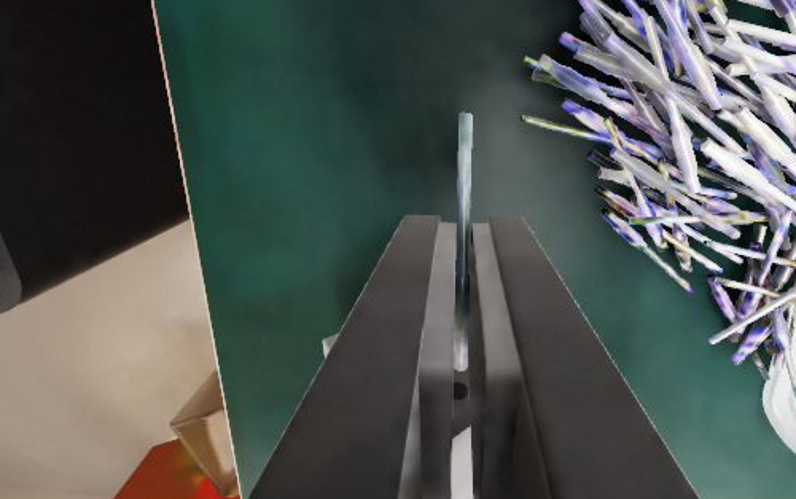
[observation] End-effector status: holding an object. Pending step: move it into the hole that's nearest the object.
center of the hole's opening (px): [457, 390]
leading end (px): [460, 366]
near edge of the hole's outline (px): [457, 400]
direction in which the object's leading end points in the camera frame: [-0.01, 0.95, 0.31]
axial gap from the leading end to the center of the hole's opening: 16.4 mm
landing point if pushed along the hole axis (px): [457, 421]
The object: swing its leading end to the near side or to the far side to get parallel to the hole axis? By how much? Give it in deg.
far side, 4 degrees
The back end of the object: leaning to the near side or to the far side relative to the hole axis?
far side
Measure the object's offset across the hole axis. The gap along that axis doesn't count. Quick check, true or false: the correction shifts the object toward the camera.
False
